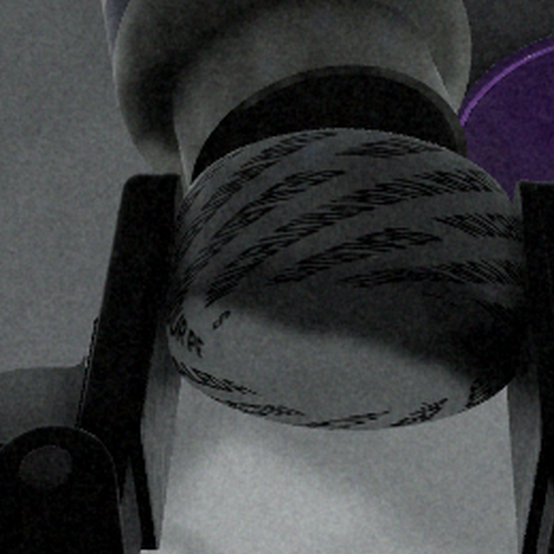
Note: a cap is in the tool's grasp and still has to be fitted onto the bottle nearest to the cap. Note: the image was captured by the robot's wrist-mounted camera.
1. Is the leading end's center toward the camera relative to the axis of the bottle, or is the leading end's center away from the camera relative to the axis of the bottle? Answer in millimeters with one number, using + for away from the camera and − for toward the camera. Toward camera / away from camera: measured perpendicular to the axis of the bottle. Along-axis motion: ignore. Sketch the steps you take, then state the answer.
Leading end at (347, 228), bottle at (330, 180)
Gap along the axis ≈ 8.3 mm
Pushed straight on, it lands at (333, 182)
Its miss has a component of 2.0 px away from the camera
Scale that way ≈ 6.32 px/mm
Offset = 2.0 / 6.32 = 0.3 mm
Answer: 0.3

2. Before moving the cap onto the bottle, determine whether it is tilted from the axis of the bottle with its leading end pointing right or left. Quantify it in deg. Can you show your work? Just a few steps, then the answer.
Leading end at (347, 228)
10 mm back along its center line: (345, 303)
If it were straight, that would be at (367, 288)
The difference has a component of 25.6 px left
At about 9.11 px/mm, that's 25.6 / 9.11 = 2.8 mm
Its rear end leans asin(2.8 / 10) = 16° that way, so its leading end points right
Answer: right, 16 degrees

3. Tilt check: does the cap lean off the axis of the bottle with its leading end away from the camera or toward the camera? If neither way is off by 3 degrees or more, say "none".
toward
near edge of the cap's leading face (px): (304, 126)
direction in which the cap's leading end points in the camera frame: [0.04, -0.82, 0.57]
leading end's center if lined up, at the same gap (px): (345, 226)
